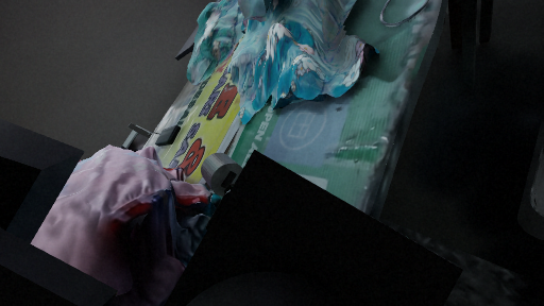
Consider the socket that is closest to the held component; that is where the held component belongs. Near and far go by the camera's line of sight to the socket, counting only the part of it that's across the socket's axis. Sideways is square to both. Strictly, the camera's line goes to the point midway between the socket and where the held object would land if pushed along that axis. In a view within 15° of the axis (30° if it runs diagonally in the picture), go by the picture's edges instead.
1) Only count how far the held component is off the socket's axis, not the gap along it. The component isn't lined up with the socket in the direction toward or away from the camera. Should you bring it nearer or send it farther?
Nearer
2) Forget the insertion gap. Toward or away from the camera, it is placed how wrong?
Too far away from the camera
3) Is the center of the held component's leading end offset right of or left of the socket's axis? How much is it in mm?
6.2 mm left
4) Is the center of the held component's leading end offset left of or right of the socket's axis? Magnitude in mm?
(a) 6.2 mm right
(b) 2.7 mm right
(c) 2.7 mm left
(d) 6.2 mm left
d
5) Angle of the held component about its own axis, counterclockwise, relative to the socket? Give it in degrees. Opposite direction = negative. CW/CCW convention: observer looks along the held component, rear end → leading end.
3
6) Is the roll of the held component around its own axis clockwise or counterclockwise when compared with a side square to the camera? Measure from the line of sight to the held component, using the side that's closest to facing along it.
Counterclockwise
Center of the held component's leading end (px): (228, 189)
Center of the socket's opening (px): (228, 180)
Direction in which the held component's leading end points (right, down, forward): [-0.56, -0.31, 0.77]
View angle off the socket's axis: 34°
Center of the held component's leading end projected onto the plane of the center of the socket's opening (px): (227, 187)
